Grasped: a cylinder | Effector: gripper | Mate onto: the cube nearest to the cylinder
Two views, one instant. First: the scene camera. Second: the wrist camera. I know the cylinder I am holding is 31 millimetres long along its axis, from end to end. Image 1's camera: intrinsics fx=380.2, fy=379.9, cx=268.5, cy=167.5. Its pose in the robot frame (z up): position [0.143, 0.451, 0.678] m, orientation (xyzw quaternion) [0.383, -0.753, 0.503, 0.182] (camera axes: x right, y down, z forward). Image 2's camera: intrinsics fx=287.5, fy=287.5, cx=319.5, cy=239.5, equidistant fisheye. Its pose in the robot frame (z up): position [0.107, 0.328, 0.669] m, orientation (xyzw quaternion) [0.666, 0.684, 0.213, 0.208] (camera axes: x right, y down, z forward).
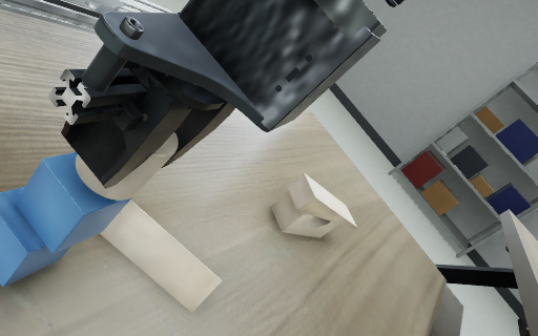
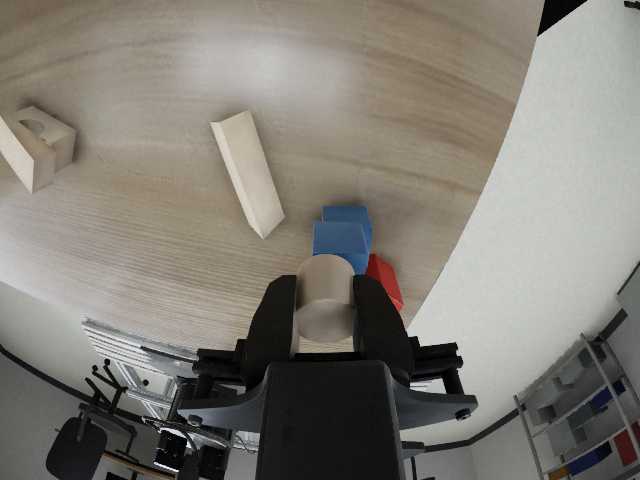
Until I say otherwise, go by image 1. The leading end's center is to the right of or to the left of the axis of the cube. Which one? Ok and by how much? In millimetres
right, 4.4 mm

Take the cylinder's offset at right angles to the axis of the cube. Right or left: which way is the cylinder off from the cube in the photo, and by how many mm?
Right, 4.4 mm

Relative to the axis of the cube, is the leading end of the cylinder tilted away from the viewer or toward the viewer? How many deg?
away, 0.4°

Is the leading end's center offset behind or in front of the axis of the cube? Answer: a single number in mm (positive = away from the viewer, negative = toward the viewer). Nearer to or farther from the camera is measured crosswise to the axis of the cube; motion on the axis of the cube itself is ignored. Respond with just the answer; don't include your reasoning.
5.4

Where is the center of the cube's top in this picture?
[91, 177]

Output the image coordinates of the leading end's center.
[109, 173]

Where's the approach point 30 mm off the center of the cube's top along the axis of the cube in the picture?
[127, 130]

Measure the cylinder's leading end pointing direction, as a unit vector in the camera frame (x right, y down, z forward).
[-0.68, 0.60, 0.43]

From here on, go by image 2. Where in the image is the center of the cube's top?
[338, 275]

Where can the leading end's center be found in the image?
[325, 276]

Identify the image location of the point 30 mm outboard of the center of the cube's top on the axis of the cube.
[342, 321]

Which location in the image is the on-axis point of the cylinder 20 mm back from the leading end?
[325, 305]

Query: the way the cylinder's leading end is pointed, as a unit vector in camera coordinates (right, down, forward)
[0.00, -0.55, 0.84]

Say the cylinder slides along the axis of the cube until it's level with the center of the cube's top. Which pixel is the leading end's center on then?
[325, 273]

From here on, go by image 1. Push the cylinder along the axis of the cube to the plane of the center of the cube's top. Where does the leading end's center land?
[106, 176]
